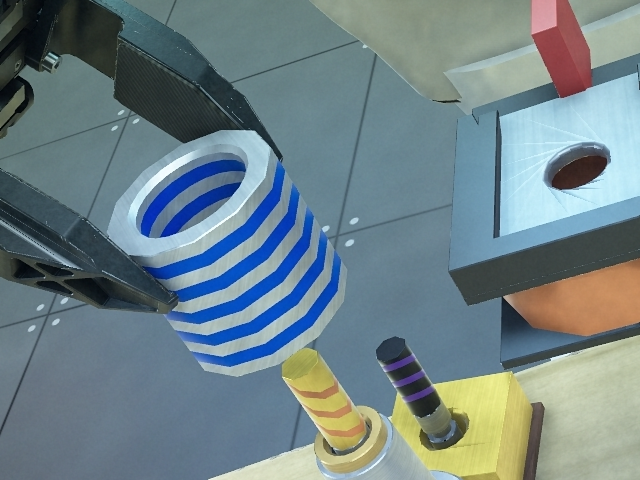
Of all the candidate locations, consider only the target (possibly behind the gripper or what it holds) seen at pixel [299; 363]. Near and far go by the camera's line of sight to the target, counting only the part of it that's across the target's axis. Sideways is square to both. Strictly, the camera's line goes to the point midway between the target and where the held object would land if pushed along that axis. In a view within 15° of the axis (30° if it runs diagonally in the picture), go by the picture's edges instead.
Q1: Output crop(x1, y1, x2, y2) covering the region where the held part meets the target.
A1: crop(80, 150, 370, 440)
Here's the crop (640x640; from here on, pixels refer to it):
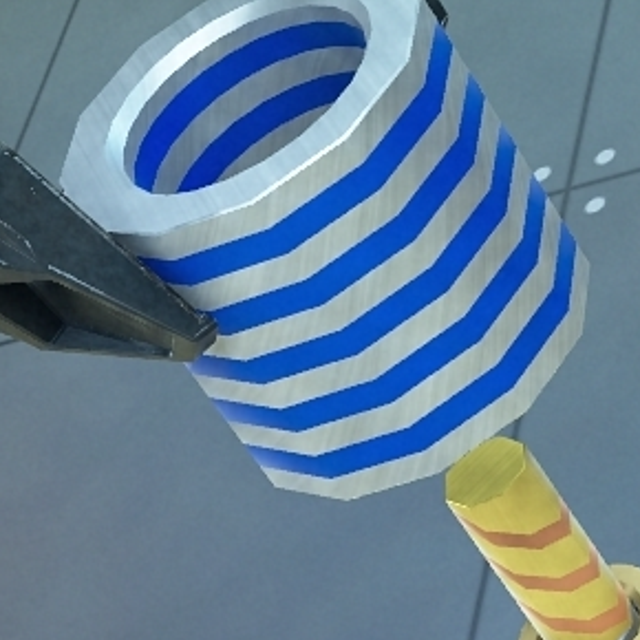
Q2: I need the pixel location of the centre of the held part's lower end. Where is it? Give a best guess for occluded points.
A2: x=417, y=354
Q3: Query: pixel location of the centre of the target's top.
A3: x=483, y=470
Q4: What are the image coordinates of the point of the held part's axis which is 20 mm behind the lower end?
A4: x=338, y=237
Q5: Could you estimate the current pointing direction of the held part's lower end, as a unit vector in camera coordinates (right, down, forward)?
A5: [0.45, 0.71, 0.54]
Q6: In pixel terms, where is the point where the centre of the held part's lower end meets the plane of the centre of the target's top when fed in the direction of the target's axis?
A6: x=503, y=478
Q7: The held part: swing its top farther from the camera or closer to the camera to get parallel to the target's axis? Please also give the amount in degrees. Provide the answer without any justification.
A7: 1° closer
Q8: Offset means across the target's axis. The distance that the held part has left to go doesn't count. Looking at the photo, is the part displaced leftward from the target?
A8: No
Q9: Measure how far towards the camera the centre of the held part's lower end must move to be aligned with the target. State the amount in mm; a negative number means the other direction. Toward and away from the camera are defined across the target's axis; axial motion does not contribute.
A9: -4
